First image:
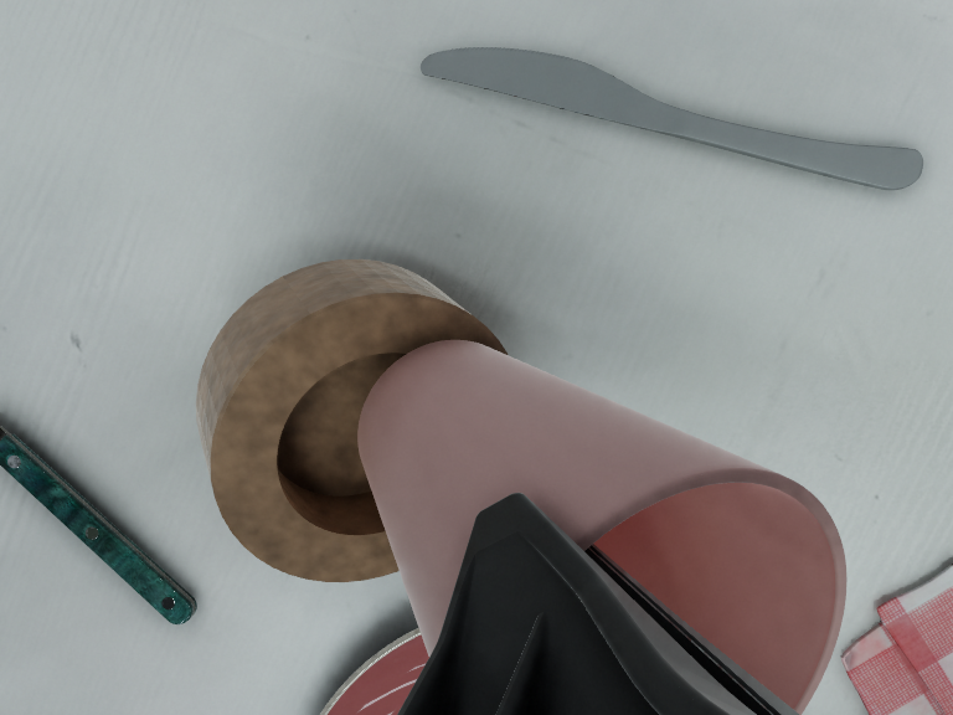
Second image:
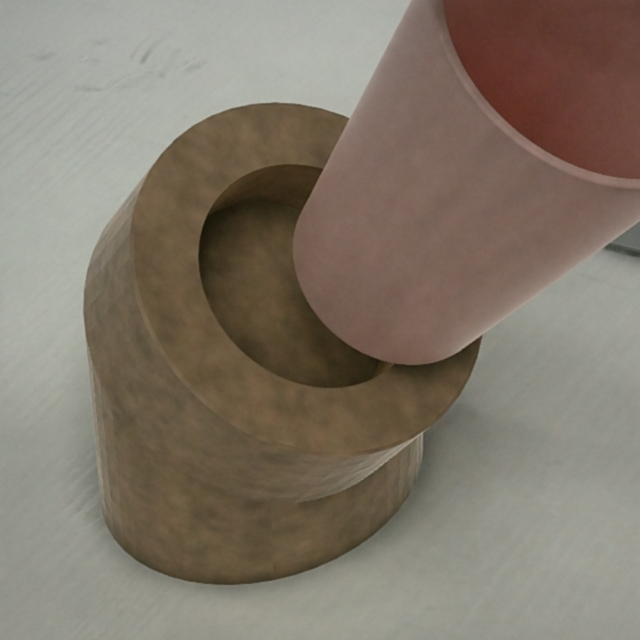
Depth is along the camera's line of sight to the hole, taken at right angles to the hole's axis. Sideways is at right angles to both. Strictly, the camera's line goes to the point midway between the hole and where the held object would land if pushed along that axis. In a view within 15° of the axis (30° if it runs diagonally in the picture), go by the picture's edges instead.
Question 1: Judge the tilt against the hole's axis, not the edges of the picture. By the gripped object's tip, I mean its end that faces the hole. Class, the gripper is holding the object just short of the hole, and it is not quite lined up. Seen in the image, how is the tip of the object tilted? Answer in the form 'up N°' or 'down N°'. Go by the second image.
down 3°

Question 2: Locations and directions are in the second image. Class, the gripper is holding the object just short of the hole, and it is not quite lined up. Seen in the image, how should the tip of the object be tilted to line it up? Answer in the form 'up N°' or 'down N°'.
up 3°

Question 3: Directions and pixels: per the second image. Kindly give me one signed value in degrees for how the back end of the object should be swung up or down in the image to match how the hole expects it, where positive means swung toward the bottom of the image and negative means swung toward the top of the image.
+3°

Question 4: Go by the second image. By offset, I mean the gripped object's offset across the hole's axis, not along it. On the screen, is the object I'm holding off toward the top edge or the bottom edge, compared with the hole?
bottom

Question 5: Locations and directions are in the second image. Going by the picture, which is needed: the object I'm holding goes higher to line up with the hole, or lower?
higher

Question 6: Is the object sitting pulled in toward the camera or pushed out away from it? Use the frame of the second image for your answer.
Pushed out away from the camera, 16.9 mm.

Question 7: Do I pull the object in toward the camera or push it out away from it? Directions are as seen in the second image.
Pull it in toward the camera, 16.9 mm.

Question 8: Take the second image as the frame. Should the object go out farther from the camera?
No
